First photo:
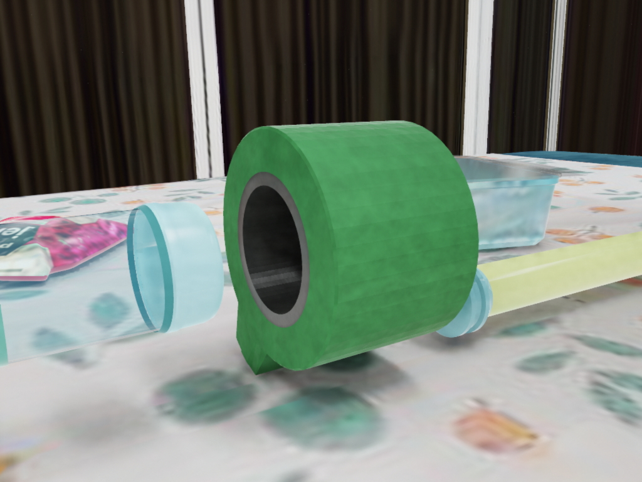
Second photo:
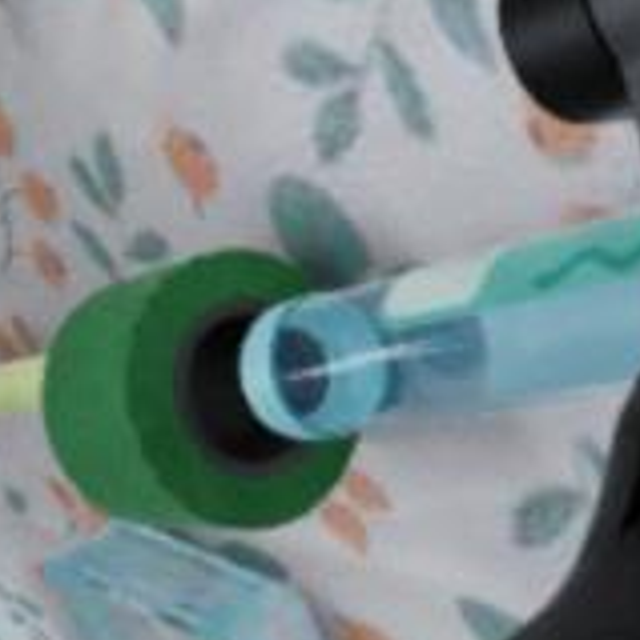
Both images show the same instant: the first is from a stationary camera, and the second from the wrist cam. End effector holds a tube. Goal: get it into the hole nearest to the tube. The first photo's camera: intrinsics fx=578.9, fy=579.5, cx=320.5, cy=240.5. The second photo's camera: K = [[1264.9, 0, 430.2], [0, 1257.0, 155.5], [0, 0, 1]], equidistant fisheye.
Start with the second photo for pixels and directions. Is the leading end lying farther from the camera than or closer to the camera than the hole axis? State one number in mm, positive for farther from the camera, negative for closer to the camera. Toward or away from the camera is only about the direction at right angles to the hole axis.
-2.2
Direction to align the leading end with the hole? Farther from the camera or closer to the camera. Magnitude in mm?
2.2 mm farther
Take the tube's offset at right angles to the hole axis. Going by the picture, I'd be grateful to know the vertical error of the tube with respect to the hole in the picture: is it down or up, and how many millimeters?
Up, 2.2 mm
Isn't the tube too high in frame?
Yes
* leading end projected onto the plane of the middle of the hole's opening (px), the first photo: (274, 248)
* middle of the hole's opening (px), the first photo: (269, 250)
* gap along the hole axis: 20.8 mm
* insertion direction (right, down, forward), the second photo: [-0.66, 0.23, 0.71]
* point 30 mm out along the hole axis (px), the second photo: (328, 376)
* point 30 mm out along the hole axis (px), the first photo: (163, 267)
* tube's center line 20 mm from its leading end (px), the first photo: (122, 274)
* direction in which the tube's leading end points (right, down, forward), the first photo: [0.84, -0.14, 0.52]
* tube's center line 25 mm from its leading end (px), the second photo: (363, 358)
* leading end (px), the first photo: (202, 260)
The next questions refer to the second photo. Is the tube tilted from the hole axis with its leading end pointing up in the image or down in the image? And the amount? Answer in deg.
1° down
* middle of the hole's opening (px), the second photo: (252, 388)
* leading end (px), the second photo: (294, 371)
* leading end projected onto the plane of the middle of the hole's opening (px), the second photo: (243, 380)
